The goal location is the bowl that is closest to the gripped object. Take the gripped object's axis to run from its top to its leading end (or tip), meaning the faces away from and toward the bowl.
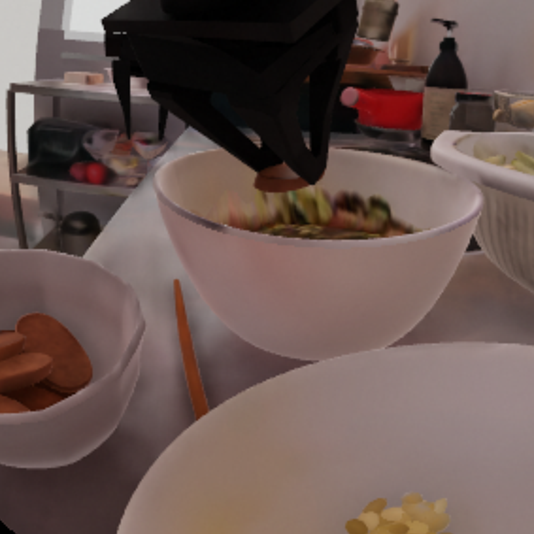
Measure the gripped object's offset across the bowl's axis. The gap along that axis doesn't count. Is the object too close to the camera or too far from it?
Too close
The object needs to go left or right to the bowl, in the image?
Right
